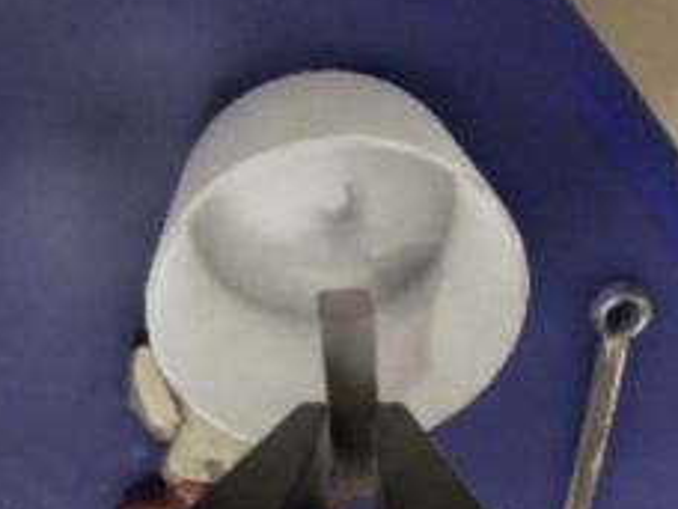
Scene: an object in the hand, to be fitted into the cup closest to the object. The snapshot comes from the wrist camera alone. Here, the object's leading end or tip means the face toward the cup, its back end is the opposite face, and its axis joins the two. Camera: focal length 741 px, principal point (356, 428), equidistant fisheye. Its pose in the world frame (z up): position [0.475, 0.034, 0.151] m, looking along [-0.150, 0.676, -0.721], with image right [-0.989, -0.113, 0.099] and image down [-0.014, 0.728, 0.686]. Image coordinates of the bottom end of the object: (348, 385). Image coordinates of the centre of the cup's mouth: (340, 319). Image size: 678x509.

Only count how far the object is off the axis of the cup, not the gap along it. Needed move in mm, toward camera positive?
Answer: -5 mm

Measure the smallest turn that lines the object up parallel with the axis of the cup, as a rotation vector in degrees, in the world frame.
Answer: [-1, 0, 0]

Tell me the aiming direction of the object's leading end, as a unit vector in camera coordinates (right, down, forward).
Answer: [-0.11, -0.67, 0.73]

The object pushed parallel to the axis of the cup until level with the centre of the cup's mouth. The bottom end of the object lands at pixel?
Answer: (335, 293)

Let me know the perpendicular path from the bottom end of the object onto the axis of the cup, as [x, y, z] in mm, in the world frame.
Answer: [-1.4, 5.2, 0.0]

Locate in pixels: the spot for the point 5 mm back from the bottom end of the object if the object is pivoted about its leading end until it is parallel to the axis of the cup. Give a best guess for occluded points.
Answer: (351, 408)

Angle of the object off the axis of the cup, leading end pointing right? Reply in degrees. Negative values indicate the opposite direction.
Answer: -1

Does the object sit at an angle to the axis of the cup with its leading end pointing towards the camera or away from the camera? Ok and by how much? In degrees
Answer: away, 1°
